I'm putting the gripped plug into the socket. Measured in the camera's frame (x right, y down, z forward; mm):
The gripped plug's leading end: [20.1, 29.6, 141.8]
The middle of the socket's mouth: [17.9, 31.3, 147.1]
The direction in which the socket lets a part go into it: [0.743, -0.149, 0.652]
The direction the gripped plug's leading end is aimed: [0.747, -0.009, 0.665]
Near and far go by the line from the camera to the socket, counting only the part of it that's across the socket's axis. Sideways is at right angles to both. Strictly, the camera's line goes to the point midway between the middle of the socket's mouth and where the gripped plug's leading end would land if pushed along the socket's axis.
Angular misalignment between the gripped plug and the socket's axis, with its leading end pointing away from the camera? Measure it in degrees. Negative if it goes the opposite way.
4
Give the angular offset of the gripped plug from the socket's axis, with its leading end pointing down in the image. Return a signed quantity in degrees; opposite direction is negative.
7
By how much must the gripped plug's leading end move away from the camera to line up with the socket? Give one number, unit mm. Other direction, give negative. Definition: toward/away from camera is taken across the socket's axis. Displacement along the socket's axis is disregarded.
5.8
